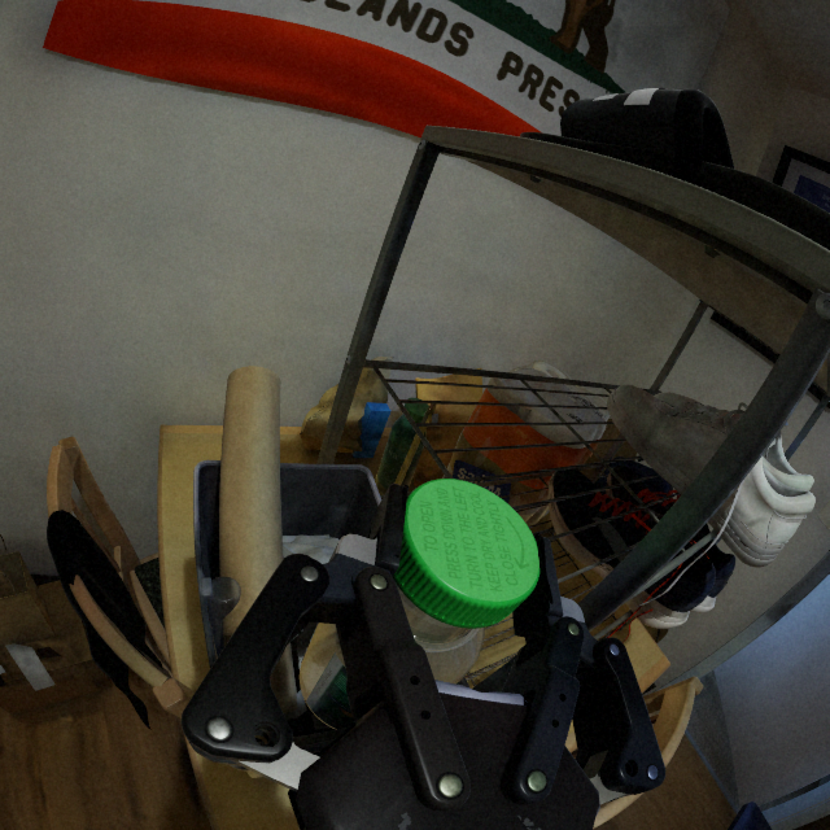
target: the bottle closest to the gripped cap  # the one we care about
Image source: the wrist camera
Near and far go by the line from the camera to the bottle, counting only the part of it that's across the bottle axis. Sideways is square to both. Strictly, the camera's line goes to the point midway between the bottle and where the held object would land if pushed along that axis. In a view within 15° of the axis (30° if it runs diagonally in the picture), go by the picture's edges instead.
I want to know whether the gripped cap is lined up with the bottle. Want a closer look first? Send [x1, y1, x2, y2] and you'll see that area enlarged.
[300, 480, 560, 740]
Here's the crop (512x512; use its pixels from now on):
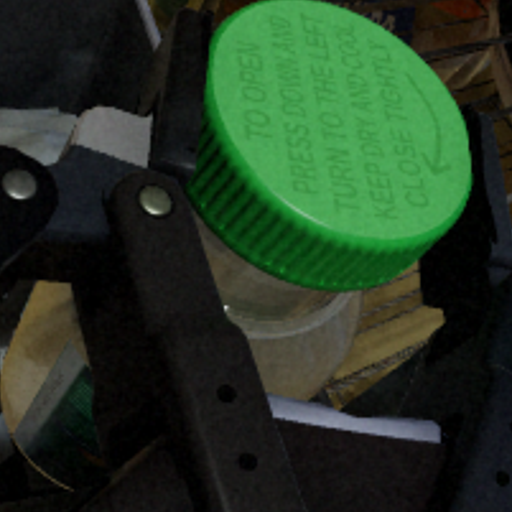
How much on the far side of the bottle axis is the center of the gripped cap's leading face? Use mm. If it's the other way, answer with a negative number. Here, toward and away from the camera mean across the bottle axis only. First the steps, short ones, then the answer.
Leading end at (307,158), bottle at (283,185)
Gap along the axis ≈ 13.3 mm
Pushed straight on, it lands at (281,193)
Its miss has a component of 7.9 px towards the camera
Scale that way ≈ 3.56 px/mm
Offset = 7.9 / 3.56 = 2.2 mm
=> -2.2
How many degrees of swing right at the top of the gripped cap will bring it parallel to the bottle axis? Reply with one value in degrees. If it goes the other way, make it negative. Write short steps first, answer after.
Leading end at (307,158)
10 mm back along its center line: (331,130)
If it were straight, that would be at (328,128)
The difference has a component of 3.5 px right
At about 5.23 px/mm, that's 3.5 / 5.23 = 0.7 mm
Its top leans asin(0.7 / 10) = 4° that way, so its leading end points left
=> -4
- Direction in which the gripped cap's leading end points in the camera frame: [-0.40, 0.75, 0.52]
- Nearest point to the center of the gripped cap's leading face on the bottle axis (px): (308,149)
